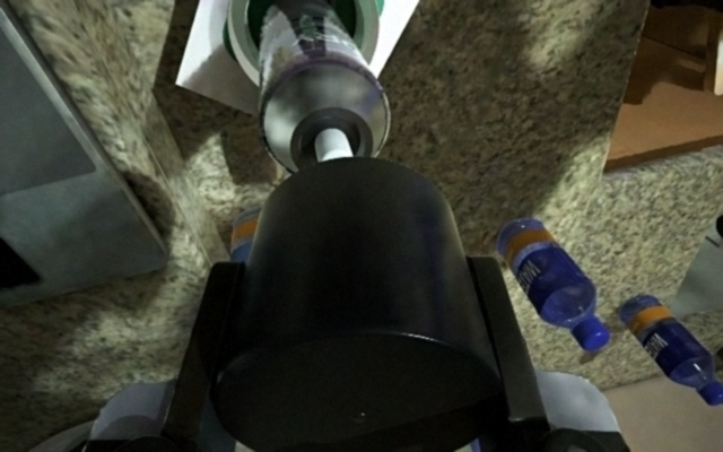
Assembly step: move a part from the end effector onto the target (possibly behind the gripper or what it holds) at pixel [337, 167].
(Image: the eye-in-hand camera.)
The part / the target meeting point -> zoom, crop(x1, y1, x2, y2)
crop(190, 70, 480, 360)
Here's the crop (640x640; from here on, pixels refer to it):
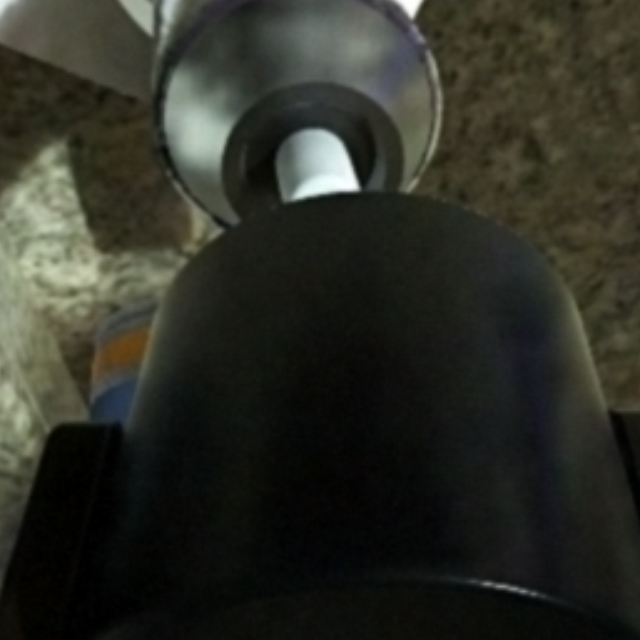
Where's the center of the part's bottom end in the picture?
(367, 375)
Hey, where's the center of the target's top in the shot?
(325, 214)
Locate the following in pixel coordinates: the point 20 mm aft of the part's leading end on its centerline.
(369, 506)
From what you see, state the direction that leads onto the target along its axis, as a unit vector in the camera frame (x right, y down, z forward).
[-0.18, -0.62, 0.77]
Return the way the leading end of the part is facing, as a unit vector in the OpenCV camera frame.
[-0.02, -0.65, 0.76]
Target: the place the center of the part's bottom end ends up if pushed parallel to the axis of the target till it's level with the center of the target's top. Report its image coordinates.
(325, 214)
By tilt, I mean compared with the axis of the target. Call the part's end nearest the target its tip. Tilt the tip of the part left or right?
Left
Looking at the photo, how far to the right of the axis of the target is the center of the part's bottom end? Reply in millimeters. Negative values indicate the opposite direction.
-0.1
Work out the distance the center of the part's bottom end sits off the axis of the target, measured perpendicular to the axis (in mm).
0.1
